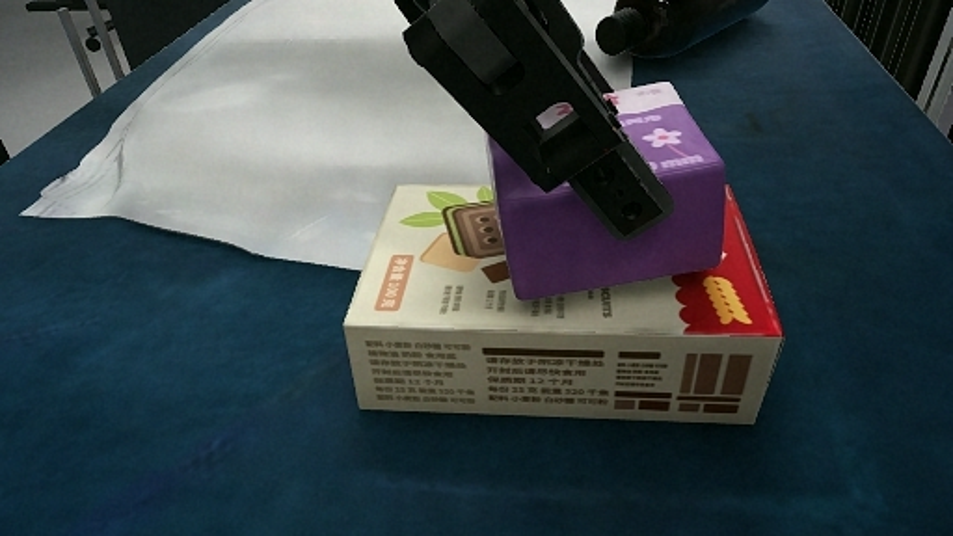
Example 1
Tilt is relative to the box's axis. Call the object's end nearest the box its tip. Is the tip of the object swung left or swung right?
It's swung right.
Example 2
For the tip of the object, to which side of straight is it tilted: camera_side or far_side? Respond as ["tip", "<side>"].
["tip", "far_side"]
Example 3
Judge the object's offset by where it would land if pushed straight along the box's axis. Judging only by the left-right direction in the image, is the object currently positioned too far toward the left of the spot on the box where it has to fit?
No
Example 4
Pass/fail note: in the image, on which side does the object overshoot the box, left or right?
Right
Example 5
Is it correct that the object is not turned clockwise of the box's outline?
Yes
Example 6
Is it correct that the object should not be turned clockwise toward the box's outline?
No
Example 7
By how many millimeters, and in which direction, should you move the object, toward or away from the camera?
2.5 mm toward the camera
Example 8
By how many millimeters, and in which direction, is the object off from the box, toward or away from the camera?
2.5 mm away from the camera
